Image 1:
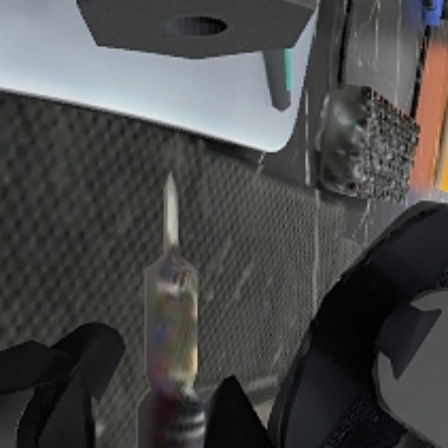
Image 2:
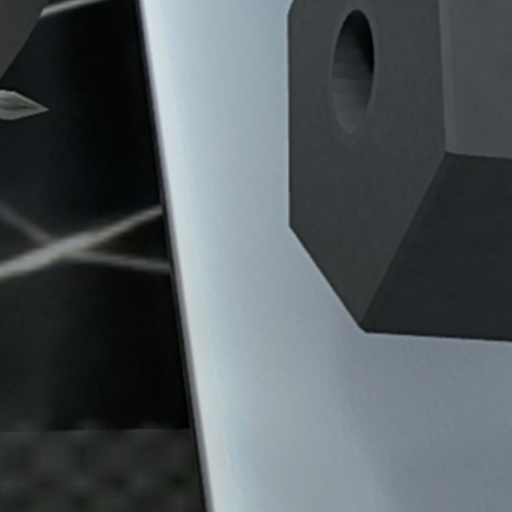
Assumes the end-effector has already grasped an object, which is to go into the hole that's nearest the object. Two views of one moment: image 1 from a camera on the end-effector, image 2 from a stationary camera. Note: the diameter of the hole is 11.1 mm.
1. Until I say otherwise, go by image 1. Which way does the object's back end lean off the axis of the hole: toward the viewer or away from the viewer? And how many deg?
2° toward
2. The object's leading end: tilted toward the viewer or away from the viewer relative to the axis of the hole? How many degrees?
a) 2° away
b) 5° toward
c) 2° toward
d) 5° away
a
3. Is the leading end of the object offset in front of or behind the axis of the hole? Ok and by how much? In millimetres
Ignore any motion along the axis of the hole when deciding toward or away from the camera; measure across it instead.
4.8 mm behind
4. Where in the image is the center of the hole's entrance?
[196, 26]
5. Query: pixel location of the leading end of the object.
[170, 170]
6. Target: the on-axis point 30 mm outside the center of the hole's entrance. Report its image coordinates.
[197, 185]
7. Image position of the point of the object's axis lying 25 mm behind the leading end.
[171, 303]
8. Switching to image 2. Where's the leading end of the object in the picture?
[48, 109]
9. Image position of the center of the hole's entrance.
[352, 70]
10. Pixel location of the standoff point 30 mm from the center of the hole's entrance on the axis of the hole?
[23, 41]
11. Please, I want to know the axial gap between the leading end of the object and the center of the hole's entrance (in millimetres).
26.9
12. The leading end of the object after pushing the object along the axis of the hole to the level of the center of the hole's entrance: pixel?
[335, 133]
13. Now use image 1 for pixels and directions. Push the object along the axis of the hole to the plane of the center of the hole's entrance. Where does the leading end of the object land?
[169, 34]
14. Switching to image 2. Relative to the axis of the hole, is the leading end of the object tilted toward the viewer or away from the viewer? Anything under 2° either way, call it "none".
none
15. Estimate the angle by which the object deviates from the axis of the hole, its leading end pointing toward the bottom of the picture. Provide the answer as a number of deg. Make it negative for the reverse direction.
+2
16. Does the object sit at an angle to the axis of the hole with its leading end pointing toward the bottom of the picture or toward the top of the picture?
Down
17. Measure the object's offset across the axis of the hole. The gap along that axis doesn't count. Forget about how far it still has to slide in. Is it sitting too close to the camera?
No
